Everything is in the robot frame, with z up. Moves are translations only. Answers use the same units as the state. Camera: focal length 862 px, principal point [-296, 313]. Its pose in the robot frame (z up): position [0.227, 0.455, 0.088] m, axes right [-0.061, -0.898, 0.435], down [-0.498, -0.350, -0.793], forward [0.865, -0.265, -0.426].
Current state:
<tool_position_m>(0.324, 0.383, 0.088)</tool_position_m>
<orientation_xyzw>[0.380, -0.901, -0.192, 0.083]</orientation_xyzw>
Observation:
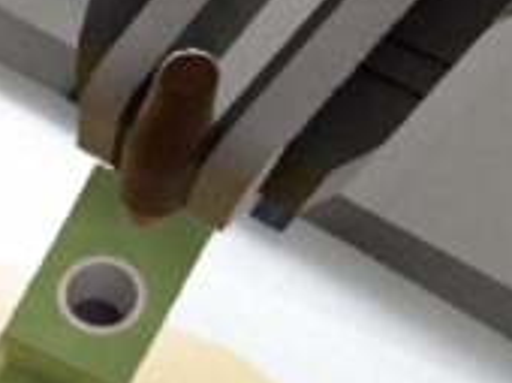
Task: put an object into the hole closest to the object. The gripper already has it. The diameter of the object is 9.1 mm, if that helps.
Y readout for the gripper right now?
0.383 m
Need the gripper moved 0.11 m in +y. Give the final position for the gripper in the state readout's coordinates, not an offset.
(0.324, 0.493, 0.088)
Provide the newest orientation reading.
[0.380, -0.901, -0.192, 0.083]
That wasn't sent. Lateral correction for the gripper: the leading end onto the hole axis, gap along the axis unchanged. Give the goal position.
(0.322, 0.385, 0.081)
